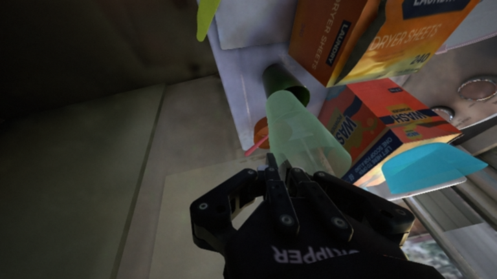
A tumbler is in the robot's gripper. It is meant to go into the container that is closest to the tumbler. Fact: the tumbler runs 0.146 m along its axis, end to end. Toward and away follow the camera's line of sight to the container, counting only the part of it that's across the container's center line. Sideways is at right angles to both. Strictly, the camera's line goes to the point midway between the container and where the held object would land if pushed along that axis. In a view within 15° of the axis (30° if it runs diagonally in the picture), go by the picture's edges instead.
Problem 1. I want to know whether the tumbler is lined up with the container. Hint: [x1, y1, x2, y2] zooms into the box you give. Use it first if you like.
[210, 50, 380, 220]
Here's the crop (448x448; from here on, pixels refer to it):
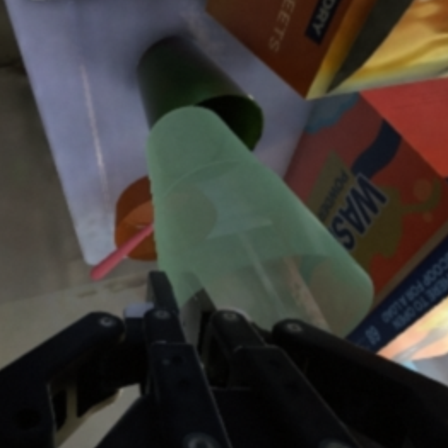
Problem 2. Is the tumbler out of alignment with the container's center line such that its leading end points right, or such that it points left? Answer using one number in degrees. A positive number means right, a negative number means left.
0
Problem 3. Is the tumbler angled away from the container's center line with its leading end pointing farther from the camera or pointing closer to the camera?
Farther
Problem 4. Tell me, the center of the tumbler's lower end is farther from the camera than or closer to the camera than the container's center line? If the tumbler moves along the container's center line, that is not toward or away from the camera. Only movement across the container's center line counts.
Closer
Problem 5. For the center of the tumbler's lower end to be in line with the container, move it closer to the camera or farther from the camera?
Farther
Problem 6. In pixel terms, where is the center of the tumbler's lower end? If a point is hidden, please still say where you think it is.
(184, 142)
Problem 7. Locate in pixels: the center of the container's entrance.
(209, 142)
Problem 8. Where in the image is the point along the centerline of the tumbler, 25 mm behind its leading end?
(193, 162)
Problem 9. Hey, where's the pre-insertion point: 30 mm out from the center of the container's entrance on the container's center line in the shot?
(225, 171)
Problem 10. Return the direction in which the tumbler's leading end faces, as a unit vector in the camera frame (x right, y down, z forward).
[-0.07, -0.67, 0.74]
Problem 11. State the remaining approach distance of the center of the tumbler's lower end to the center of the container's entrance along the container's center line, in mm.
8 mm
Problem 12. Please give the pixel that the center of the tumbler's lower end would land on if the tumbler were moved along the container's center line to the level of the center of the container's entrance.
(181, 135)
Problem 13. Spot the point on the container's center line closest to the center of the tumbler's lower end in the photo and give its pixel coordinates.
(213, 149)
